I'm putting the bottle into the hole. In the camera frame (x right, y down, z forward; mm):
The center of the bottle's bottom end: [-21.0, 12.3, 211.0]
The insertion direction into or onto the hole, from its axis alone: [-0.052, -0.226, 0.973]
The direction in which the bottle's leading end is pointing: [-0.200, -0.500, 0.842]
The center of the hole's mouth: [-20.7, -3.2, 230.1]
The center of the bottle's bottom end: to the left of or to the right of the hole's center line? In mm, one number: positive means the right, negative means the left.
-1.4
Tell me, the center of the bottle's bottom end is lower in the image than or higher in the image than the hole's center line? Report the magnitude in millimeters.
10.8 mm lower
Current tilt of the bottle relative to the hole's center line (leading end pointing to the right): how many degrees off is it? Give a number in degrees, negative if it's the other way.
-9
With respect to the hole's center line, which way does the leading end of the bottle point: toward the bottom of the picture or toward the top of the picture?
up
